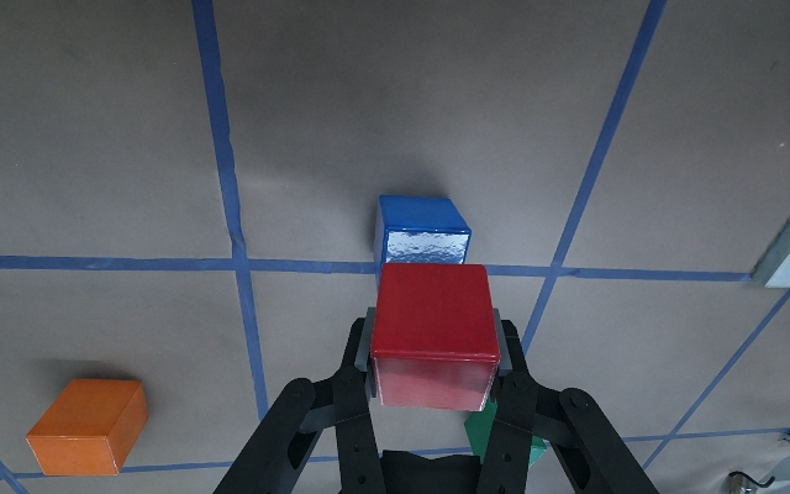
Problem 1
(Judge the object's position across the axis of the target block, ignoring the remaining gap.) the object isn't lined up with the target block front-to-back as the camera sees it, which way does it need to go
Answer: forward, toward the camera
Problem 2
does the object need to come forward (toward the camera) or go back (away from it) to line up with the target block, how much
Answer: forward, 2 mm
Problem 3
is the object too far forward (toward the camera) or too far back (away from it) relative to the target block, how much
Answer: too far back, 2 mm
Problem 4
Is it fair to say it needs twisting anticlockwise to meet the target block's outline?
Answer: No
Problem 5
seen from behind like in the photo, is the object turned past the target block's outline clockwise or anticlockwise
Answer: anticlockwise
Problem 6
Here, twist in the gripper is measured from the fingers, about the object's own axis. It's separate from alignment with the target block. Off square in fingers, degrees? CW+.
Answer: +3°
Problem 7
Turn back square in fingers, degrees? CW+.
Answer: -3°
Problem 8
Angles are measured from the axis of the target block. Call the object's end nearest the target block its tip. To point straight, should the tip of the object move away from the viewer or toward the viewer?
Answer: away
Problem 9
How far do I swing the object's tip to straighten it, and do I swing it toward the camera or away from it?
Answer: 10°, away from the camera
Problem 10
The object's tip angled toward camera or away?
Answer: toward
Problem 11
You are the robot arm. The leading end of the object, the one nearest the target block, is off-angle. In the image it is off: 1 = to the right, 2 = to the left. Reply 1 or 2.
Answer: 1
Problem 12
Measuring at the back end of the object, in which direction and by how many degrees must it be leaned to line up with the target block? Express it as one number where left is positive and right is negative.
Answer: -14°
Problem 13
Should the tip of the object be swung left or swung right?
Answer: It should be swung left.
